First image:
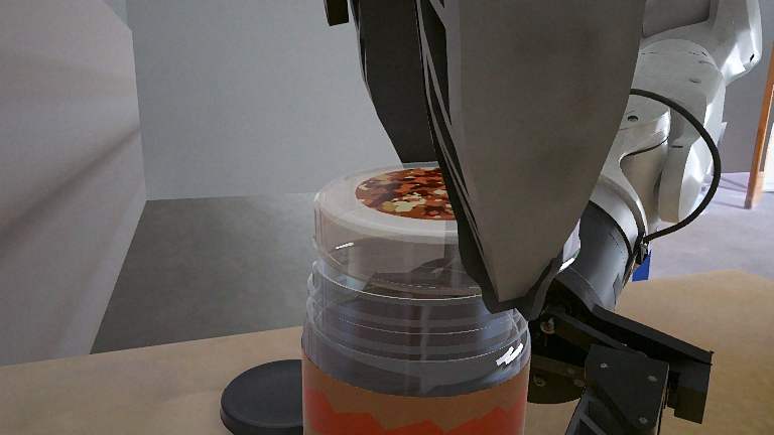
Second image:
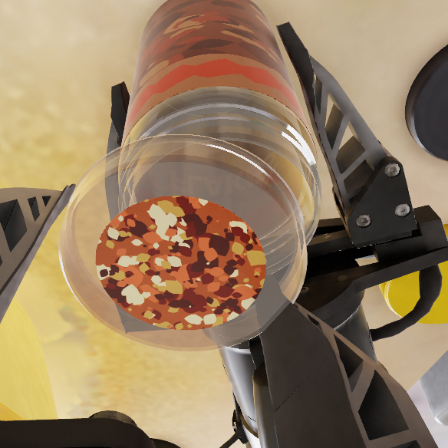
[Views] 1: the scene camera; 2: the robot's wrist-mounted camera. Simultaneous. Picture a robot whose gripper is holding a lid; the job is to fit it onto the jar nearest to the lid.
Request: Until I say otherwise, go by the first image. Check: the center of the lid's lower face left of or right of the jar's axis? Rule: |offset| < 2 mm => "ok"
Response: right

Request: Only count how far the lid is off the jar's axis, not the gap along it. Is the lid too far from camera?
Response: No

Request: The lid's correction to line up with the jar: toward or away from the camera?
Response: Away

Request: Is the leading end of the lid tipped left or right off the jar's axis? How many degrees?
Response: right, 2°

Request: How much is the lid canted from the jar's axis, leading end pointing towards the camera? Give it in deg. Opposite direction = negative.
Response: -6

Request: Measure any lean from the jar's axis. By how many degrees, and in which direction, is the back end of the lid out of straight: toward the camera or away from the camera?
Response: 6°, toward the camera
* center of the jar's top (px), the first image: [417, 261]
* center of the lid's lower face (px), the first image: [443, 235]
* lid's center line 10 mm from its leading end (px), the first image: [443, 198]
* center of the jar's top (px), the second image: [219, 219]
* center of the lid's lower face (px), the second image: [182, 240]
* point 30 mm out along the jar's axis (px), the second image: [226, 297]
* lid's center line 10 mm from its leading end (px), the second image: [180, 263]
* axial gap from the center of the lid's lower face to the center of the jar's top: 10 mm
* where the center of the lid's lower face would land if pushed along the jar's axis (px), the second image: [182, 217]
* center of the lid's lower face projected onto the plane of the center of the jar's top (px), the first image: [441, 273]

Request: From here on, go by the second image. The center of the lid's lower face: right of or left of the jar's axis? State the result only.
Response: left
